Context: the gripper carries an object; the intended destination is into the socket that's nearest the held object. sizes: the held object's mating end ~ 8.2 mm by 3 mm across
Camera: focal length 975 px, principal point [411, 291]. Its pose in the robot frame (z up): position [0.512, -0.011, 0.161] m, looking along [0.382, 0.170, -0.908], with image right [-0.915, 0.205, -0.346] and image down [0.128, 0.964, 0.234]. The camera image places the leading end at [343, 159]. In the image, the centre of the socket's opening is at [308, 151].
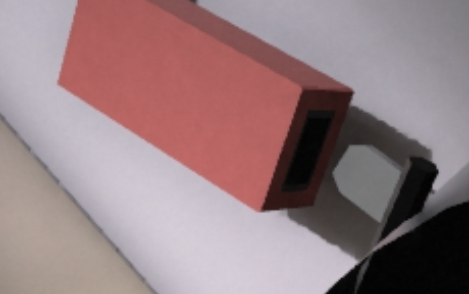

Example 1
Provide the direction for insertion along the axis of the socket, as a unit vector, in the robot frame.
[0.80, -0.57, -0.20]

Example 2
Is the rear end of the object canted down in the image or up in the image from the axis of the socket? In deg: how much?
down, 6 degrees

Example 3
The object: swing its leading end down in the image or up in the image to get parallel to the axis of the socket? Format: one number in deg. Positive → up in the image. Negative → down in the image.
-6

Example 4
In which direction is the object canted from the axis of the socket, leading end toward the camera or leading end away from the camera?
toward

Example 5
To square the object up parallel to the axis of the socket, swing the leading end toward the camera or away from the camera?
away

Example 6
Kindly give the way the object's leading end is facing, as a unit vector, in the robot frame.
[0.73, -0.67, -0.16]

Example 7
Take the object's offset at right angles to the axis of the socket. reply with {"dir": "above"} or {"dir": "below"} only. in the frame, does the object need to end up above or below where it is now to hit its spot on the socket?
{"dir": "below"}

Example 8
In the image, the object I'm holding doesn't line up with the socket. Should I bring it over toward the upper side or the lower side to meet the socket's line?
lower

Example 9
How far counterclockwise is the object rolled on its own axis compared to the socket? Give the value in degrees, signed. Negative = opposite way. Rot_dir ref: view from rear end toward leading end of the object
-4

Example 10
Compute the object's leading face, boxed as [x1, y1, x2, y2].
[329, 139, 357, 178]

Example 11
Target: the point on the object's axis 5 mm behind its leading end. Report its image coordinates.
[368, 178]

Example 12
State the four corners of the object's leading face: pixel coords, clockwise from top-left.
[349, 139], [357, 140], [336, 178], [329, 178]

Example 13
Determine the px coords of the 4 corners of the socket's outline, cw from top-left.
[308, 117], [331, 117], [307, 183], [284, 185]

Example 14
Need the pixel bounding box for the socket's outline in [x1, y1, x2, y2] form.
[284, 117, 331, 185]

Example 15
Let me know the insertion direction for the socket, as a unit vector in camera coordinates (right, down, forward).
[-0.78, -0.49, 0.39]

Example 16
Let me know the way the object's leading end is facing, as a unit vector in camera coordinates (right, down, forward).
[-0.75, -0.59, 0.31]

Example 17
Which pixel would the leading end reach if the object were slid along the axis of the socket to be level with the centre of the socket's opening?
[313, 141]

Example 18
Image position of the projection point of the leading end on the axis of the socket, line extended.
[337, 169]
